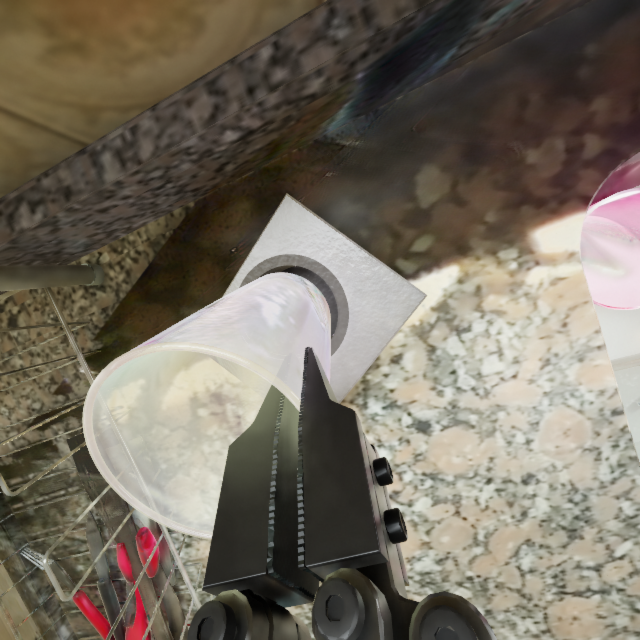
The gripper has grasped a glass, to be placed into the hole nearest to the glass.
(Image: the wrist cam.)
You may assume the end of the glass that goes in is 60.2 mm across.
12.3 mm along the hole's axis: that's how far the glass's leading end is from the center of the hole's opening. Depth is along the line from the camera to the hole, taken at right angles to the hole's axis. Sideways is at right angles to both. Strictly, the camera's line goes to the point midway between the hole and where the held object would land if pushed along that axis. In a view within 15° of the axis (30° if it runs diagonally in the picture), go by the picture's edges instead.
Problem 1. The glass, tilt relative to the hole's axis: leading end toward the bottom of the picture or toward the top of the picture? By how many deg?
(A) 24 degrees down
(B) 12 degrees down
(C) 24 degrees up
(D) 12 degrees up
D
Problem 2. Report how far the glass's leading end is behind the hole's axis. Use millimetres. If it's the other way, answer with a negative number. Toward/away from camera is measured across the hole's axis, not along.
-0.5
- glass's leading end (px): [285, 316]
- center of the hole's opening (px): [290, 314]
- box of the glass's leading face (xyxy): [241, 271, 330, 356]
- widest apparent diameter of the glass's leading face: 91 px
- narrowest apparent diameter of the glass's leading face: 83 px
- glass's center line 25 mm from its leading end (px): [275, 333]
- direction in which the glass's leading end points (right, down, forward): [0.11, -0.36, 0.93]
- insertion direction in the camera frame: [0.17, -0.16, 0.97]
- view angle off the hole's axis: 17 degrees
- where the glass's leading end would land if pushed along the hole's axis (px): [290, 313]
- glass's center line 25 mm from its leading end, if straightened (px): [272, 324]
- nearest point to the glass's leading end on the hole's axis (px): [284, 317]
